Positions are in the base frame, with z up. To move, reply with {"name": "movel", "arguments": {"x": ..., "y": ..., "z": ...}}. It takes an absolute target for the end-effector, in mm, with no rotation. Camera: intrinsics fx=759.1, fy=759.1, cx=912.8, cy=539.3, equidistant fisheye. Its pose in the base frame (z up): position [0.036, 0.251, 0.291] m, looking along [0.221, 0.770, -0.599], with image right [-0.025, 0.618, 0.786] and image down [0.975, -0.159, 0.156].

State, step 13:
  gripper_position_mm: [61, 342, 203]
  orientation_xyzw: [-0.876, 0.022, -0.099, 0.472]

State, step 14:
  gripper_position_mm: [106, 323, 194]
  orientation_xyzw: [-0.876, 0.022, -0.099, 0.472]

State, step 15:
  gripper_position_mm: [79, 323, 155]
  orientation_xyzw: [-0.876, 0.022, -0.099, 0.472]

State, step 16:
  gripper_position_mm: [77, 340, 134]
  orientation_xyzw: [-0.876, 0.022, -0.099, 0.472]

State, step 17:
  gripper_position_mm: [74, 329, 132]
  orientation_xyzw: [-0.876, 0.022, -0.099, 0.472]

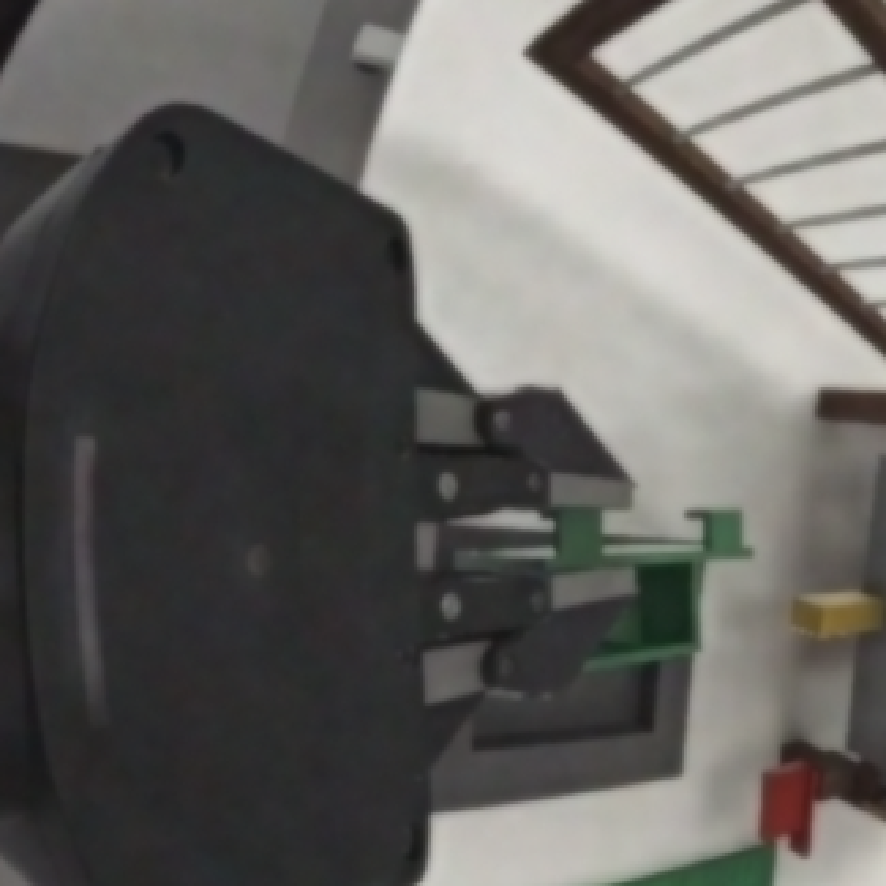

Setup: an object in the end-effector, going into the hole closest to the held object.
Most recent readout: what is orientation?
[-0.876, 0.022, -0.099, 0.472]

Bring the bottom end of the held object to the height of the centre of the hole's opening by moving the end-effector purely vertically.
{"name": "movel", "arguments": {"x": 74, "y": 329, "z": 120}}
